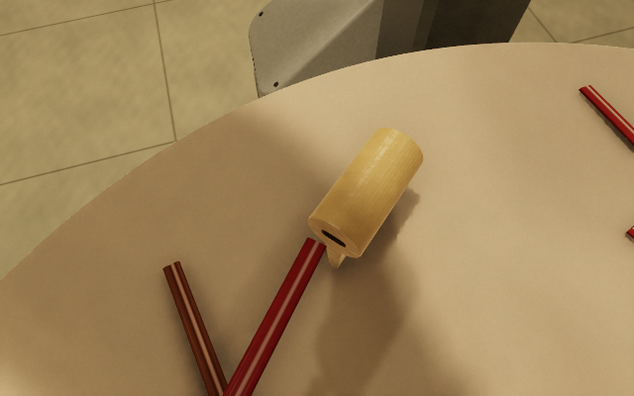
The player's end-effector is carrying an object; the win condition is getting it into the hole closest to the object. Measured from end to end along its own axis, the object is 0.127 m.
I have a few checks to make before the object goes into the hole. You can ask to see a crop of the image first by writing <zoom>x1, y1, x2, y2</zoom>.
<zoom>220, 160, 390, 330</zoom>
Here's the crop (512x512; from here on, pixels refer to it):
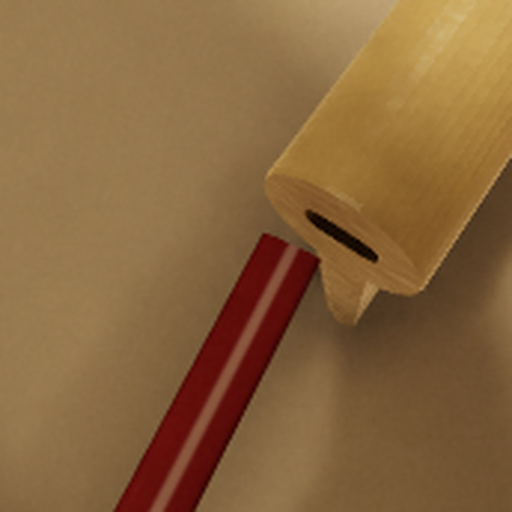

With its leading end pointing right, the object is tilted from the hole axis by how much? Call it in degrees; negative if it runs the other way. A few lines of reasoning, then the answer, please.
Leading end at [291, 247]
20 mm back along its center line: [187, 446]
If it were straight, that would be at [158, 430]
The difference has a component of 33.2 px right
At about 11.76 px/mm, that's 33.2 / 11.76 = 2.8 mm
Its back end leans asin(2.8 / 20) = 8° that way, so its leading end points left
Final answer: -8

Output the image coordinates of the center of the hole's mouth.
[341, 236]

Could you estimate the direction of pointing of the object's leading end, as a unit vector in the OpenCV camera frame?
[0.44, -0.79, 0.43]

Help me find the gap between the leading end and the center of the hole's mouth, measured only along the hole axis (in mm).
4.3 mm

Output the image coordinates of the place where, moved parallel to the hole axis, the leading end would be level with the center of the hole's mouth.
[317, 211]
